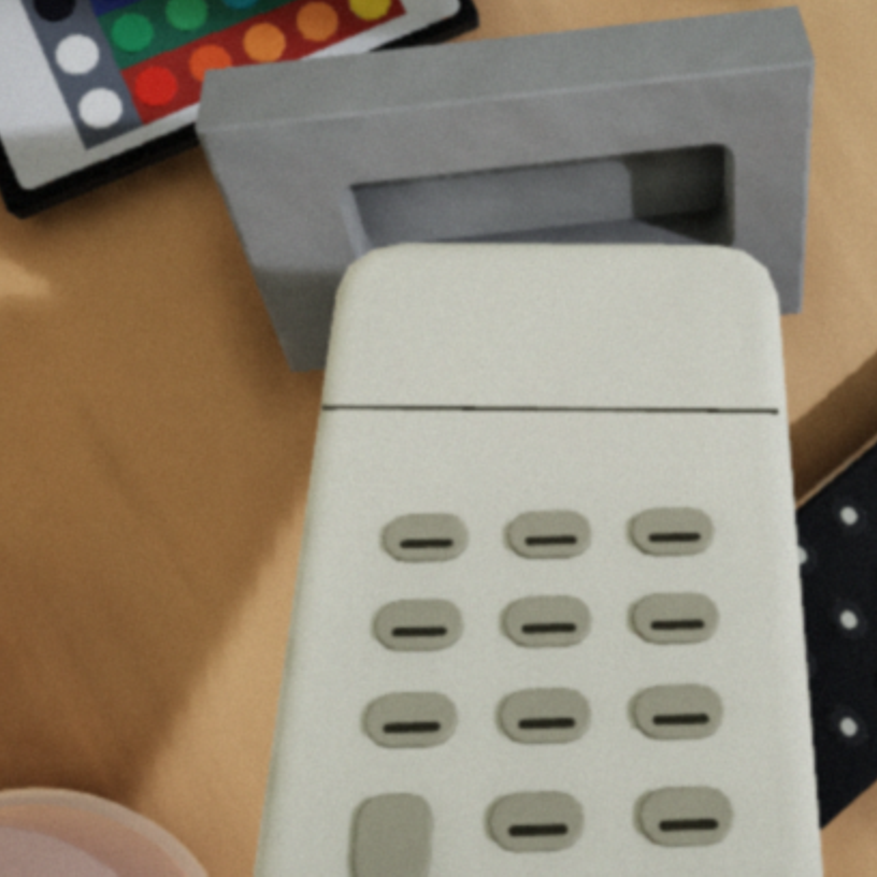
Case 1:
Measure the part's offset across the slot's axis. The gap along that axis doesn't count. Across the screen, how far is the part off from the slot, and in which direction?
2 mm to the right
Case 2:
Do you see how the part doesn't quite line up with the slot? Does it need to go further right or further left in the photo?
It needs to go further left.
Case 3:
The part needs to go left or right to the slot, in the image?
Left
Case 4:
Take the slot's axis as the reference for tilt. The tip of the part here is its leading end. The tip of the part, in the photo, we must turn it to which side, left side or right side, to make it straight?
left
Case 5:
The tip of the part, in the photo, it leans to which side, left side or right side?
right
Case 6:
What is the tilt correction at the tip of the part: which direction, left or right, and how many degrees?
Left, 5°
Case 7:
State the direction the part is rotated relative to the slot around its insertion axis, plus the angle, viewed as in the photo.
clockwise, 4°
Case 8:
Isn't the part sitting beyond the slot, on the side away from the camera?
No
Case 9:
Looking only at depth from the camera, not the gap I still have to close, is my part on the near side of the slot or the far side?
It's on the near side.
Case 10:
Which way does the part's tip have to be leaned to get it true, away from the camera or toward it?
Away
